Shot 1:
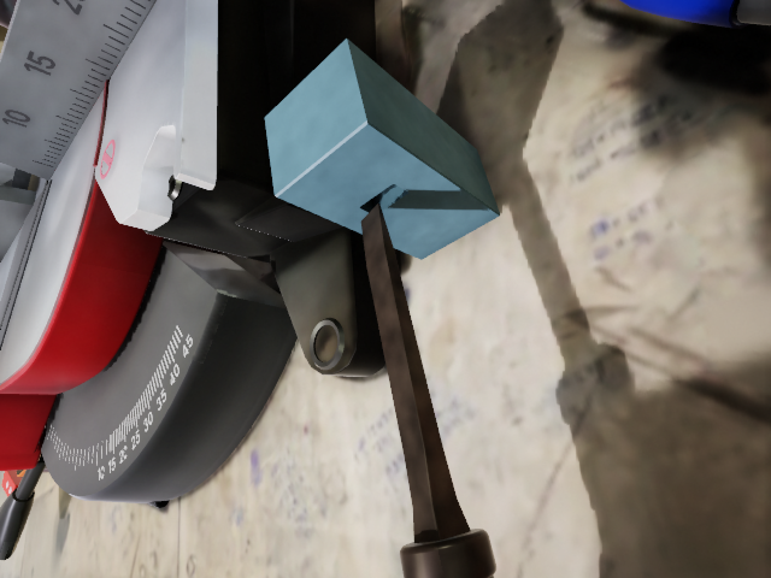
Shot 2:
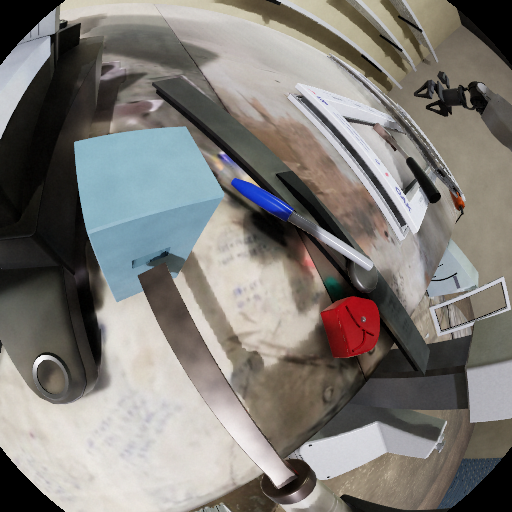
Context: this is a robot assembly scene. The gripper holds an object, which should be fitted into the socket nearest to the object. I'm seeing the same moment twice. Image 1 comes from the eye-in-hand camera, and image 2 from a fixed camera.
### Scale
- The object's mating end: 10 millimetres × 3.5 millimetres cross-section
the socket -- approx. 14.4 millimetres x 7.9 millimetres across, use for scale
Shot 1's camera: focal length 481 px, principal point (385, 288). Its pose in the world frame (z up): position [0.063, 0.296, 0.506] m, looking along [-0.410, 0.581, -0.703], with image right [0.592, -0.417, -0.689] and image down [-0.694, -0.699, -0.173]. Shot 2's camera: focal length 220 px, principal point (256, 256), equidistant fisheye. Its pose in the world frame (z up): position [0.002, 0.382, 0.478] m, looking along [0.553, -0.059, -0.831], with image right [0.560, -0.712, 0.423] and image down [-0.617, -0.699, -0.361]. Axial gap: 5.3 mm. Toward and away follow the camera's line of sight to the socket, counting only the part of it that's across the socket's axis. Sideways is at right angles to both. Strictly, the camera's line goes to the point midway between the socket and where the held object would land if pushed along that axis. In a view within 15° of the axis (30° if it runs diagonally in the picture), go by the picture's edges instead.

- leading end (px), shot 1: (370, 212)
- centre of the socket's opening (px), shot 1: (383, 200)
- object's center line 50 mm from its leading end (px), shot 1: (405, 372)
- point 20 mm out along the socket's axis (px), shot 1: (397, 255)
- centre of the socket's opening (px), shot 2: (151, 257)
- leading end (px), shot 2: (151, 268)
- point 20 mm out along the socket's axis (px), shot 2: (175, 311)
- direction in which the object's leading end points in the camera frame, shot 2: [-0.48, -0.87, 0.13]
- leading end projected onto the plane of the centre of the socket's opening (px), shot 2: (145, 254)
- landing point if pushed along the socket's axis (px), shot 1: (366, 198)

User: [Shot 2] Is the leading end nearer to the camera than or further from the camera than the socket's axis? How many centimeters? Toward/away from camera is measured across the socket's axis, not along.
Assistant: nearer, 0.57 cm

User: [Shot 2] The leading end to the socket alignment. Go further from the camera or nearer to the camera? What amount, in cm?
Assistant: further, 0.57 cm

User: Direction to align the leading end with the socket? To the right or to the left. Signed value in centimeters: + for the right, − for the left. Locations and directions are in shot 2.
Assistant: 0.13

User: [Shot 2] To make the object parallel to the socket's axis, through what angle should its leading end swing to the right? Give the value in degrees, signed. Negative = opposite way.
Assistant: -1

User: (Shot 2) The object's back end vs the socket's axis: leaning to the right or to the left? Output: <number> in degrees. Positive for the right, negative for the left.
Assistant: -1

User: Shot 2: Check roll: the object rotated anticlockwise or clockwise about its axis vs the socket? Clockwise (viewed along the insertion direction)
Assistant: anticlockwise
